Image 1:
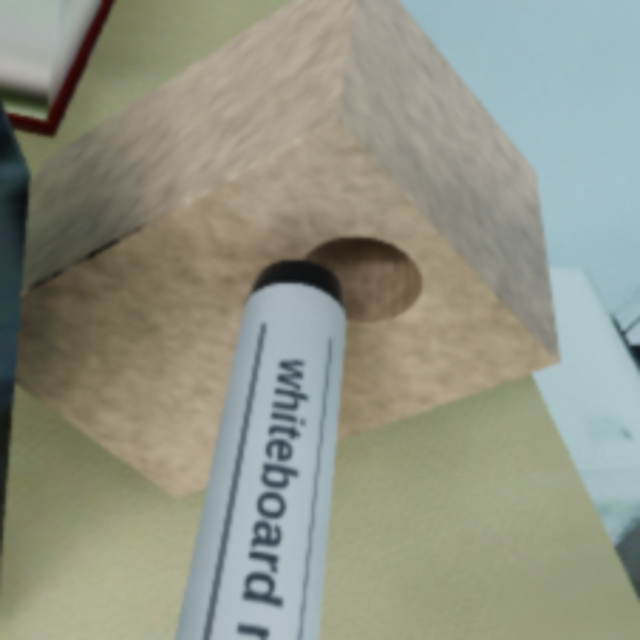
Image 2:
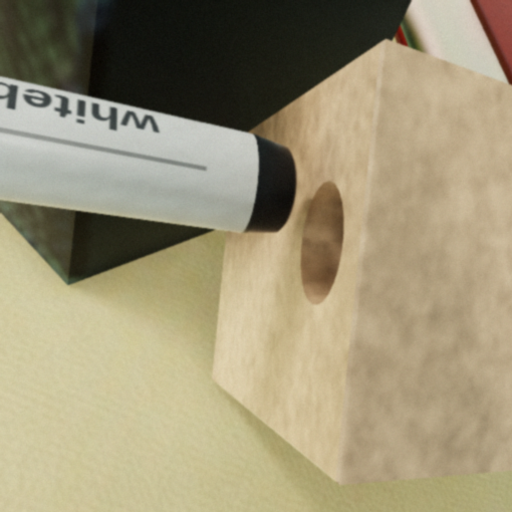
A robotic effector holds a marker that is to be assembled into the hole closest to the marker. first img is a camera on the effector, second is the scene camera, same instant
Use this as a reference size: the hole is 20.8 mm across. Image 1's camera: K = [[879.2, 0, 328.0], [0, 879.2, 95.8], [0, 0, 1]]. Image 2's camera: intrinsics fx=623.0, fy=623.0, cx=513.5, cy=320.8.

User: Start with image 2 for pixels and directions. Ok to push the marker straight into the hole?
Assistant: No. Shift the marker 0.77 cm toward the bottom of the picture and 0.65 cm toward the viewer. Then push it straight in.
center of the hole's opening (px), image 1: (360, 281)
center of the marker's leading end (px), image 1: (299, 286)
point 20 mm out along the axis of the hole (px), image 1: (350, 381)
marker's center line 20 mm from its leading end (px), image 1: (283, 392)
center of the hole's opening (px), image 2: (320, 243)
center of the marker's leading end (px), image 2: (285, 190)
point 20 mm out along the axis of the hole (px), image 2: (188, 223)
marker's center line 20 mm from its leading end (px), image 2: (151, 166)
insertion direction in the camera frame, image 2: [0.80, 0.07, 0.59]
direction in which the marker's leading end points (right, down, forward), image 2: [0.80, 0.06, 0.60]
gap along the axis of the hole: 0.50 cm
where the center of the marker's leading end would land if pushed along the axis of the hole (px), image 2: (314, 196)
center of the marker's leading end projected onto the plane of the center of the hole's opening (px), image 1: (303, 263)
